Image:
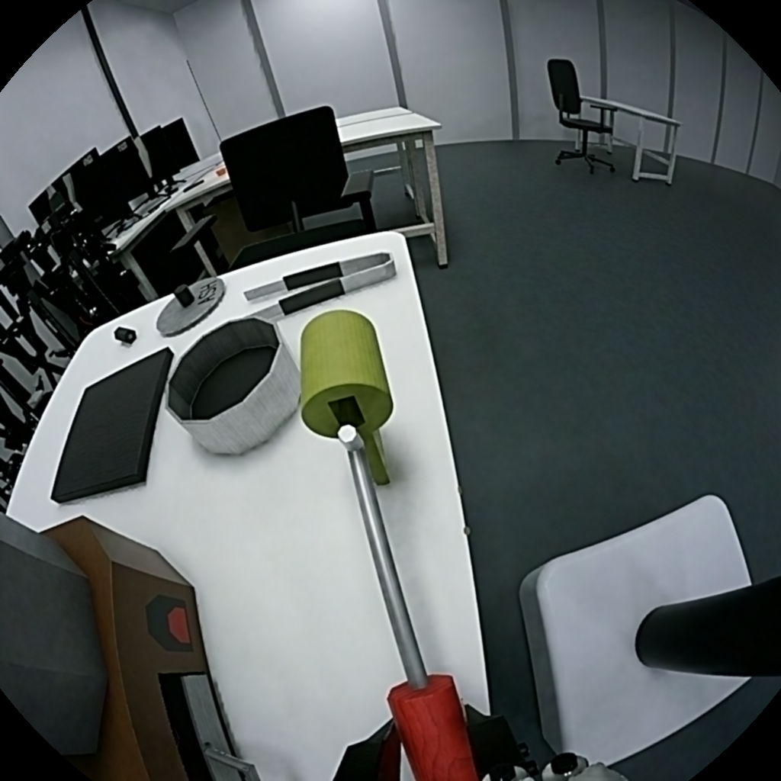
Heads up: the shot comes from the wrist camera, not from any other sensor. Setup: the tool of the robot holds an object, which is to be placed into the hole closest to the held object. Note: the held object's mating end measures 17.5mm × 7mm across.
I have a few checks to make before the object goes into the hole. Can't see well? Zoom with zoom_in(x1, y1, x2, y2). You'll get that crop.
zoom_in(220, 330, 460, 570)
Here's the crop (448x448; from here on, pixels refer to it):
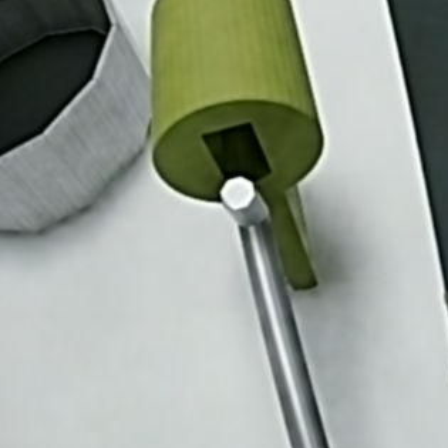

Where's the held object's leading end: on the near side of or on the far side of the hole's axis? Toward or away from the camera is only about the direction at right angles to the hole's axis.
far side

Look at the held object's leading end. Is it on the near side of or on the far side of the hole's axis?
far side

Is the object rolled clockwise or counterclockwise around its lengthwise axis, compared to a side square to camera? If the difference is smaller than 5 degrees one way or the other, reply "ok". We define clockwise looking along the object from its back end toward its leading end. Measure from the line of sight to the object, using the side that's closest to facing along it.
counterclockwise

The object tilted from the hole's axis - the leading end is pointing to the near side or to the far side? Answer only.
near side

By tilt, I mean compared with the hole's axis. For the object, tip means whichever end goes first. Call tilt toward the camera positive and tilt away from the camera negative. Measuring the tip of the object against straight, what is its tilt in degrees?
+9°
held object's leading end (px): (243, 193)
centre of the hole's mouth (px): (239, 157)
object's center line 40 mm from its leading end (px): (287, 374)
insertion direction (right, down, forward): [-0.18, -0.76, 0.63]
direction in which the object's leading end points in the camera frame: [-0.25, -0.83, 0.50]
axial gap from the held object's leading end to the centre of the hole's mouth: 7.8 mm
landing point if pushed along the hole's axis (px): (239, 164)
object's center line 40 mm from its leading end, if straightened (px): (270, 370)
